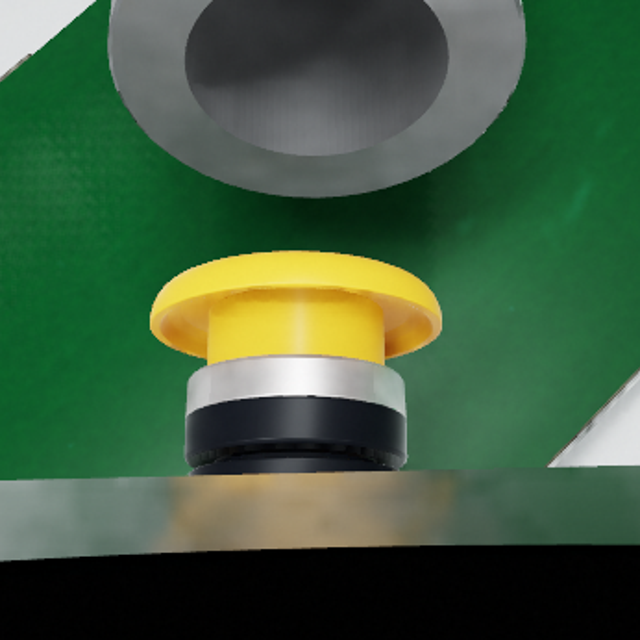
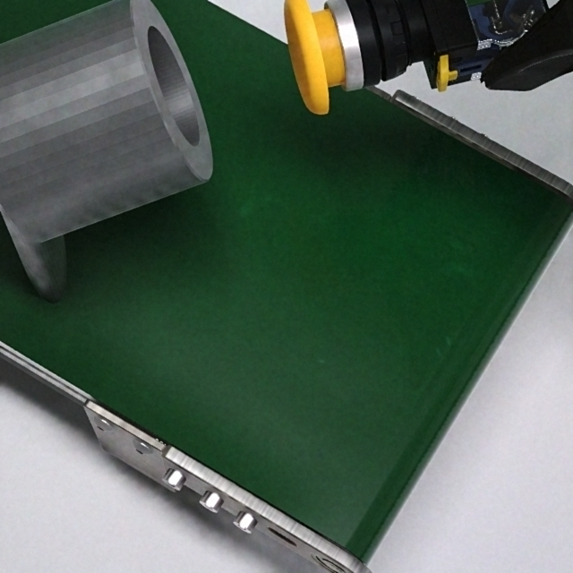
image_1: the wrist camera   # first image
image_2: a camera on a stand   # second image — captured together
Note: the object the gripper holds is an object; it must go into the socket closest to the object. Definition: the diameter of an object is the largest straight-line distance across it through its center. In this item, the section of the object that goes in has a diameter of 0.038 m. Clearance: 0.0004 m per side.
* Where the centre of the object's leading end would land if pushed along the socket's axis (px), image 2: [179, 99]
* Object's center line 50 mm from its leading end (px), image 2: [455, 18]
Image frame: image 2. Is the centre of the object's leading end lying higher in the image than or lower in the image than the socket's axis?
Lower
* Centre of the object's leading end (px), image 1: [295, 290]
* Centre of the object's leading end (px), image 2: [294, 56]
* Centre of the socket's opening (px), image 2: [174, 86]
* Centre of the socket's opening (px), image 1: [316, 67]
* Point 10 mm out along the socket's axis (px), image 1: [317, 118]
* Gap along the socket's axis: 37.6 mm
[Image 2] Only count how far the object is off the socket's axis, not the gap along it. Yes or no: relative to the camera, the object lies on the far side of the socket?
Yes
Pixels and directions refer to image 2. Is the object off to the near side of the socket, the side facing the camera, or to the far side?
far
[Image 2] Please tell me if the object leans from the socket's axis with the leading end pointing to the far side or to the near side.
Near side
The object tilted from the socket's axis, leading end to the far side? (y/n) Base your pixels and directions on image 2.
No
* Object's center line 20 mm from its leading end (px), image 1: [295, 439]
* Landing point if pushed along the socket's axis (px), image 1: [294, 83]
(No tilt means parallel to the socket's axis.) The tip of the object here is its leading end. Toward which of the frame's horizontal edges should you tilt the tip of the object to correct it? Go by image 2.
Toward the bottom edge
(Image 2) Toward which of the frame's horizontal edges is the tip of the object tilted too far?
Toward the top edge
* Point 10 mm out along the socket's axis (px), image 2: [204, 74]
